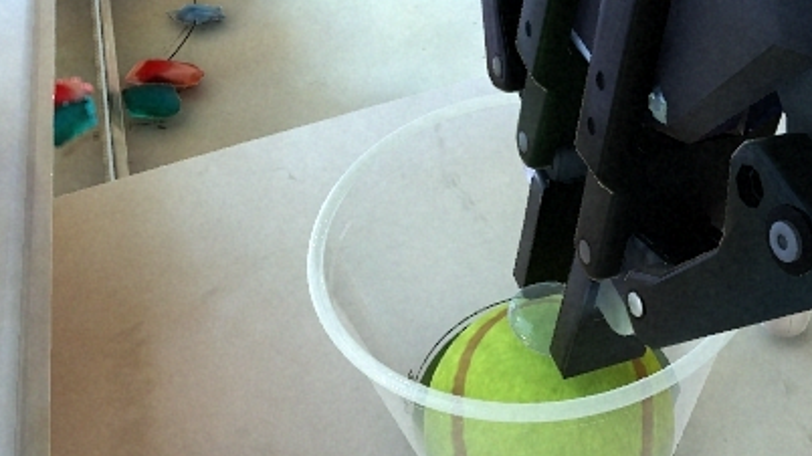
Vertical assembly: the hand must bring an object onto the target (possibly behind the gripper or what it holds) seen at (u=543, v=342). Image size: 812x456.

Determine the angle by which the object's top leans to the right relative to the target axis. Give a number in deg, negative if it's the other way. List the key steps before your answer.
Lower end at (549, 326)
10 mm back along its center line: (559, 297)
If it were straight, that would be at (547, 297)
The difference has a component of 12.6 px to the right
At about 4.42 px/mm, that's 12.6 / 4.42 = 2.9 mm
Its top leans asin(2.9 / 10) = 17° that way, so its lower end points to the left
Answer: 17
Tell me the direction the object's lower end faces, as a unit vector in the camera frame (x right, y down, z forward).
[-0.25, 0.75, 0.61]
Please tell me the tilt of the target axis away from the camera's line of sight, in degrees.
39°
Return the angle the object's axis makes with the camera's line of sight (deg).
42°
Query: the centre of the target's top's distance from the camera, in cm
22.1 cm
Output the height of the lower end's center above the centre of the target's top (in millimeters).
6.2 mm
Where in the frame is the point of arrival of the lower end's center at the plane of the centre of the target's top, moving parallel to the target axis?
(550, 343)
